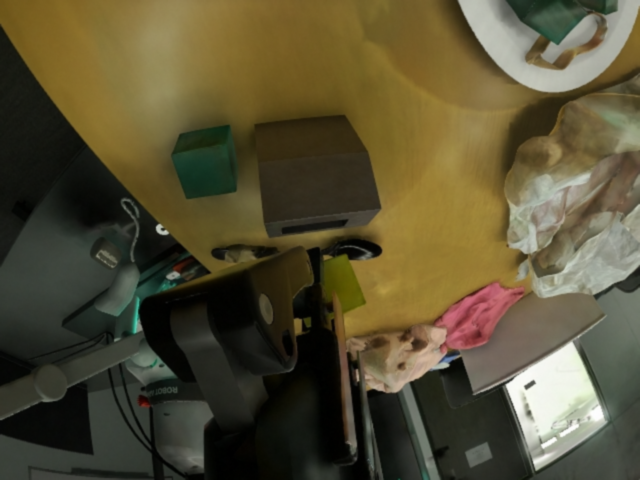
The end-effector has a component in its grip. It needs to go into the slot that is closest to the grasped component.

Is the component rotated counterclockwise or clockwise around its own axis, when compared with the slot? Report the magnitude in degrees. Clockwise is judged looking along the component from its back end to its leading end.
10 degrees counterclockwise

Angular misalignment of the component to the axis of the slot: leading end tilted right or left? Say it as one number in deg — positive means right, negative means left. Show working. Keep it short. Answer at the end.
Leading end at (316, 264)
10 mm back along its center line: (323, 282)
If it were straight, that would be at (319, 283)
The difference has a component of 4.0 px right
At about 1.94 px/mm, that's 4.0 / 1.94 = 2.1 mm
Its back end leans asin(2.1 / 10) = 12° that way, so its leading end points left
=> -12

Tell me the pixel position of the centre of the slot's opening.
(314, 226)

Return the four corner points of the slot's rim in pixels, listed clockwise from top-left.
(280, 227), (349, 218), (344, 226), (281, 234)

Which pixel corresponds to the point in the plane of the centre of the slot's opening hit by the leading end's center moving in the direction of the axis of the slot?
(311, 228)
